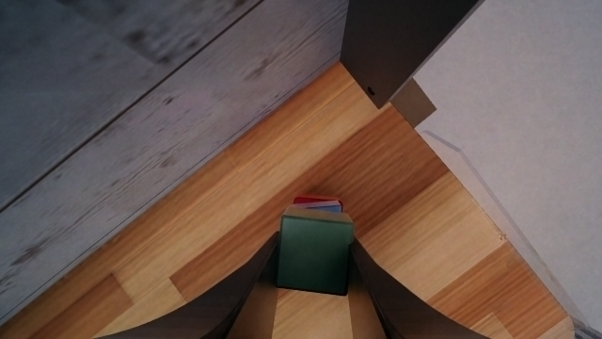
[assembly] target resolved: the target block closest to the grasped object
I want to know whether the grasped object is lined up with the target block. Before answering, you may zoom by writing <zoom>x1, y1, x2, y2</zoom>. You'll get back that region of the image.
<zoom>250, 210, 350, 310</zoom>
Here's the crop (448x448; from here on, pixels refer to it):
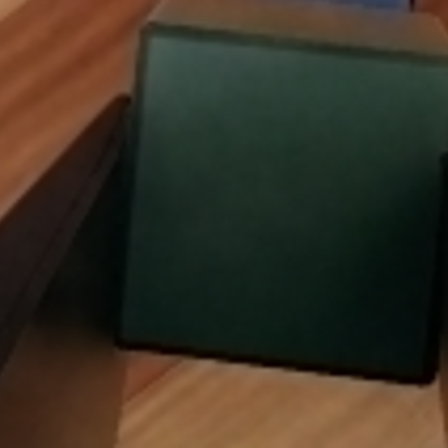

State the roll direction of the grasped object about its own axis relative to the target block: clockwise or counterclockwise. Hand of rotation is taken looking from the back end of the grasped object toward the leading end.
Clockwise

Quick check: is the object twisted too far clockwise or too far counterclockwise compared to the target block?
clockwise

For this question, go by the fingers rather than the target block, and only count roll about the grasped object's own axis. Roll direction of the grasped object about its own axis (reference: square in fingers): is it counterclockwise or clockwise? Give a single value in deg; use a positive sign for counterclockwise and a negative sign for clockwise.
-6

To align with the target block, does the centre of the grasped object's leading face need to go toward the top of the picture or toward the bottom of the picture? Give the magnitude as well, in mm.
0 mm

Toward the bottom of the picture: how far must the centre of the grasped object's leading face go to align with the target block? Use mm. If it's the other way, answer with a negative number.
0

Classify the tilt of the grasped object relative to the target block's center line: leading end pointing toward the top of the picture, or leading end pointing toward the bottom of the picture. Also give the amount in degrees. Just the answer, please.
Up, 1 deg
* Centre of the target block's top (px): (290,117)
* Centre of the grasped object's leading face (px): (290,133)
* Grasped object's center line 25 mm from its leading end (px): (287,194)
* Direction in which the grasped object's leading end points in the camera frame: [0.05, 0.00, 1.00]

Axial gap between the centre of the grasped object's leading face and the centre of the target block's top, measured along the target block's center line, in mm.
Unclear when looking along the axis: probably 0 to 14 mm. A look from the side would settle it.
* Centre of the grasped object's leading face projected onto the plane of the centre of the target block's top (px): (291,118)
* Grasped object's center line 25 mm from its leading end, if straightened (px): (284,190)
